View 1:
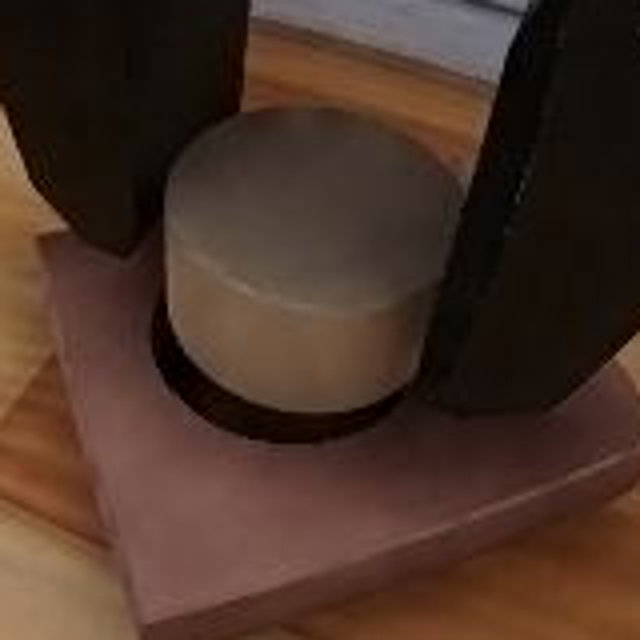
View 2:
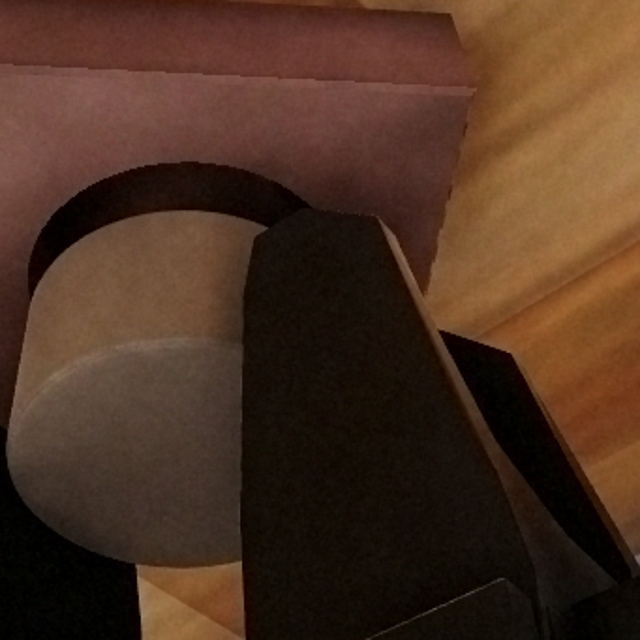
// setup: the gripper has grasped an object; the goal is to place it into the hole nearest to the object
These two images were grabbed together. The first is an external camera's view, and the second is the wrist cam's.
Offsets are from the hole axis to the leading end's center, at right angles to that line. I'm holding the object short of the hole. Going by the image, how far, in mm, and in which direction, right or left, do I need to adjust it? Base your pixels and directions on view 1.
1.3 mm, left

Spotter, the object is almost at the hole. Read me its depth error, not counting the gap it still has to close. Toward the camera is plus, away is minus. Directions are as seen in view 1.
-0.9 mm
